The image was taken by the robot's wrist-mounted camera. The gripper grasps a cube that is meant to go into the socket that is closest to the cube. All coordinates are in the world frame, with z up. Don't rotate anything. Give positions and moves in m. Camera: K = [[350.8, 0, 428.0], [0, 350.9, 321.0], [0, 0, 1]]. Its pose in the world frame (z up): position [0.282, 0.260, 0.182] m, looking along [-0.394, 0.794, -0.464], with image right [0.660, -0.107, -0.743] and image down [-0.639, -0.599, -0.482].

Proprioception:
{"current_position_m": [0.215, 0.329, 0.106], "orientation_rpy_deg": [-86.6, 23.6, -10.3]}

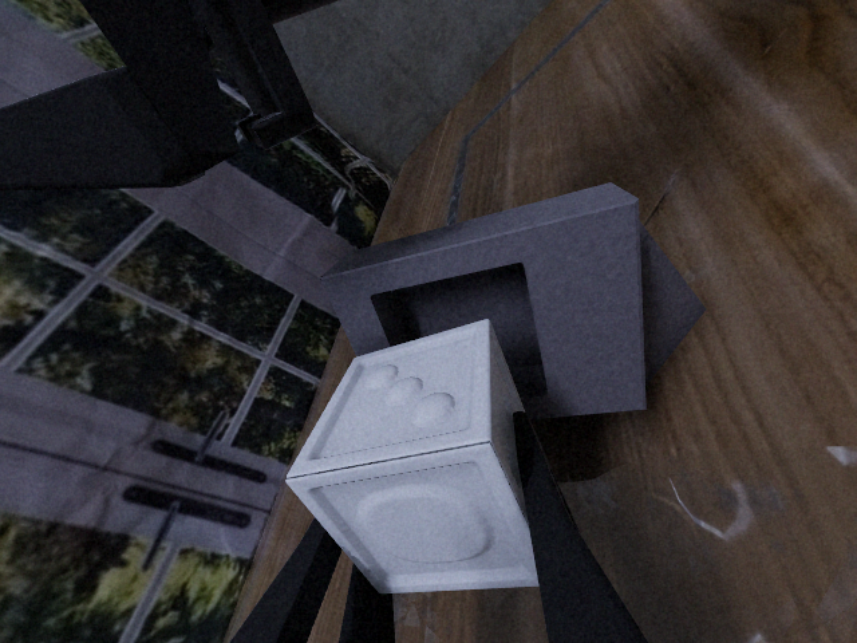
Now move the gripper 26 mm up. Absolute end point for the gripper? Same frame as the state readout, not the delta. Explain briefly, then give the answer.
Now at [0.215, 0.329, 0.106]
Move by [0.000, 0.000, 0.026]
x: 0.215 + 0.000 = 0.215
y: 0.329 + 0.000 = 0.329
z: 0.106 + 0.026 = 0.132
=> [0.215, 0.329, 0.132]
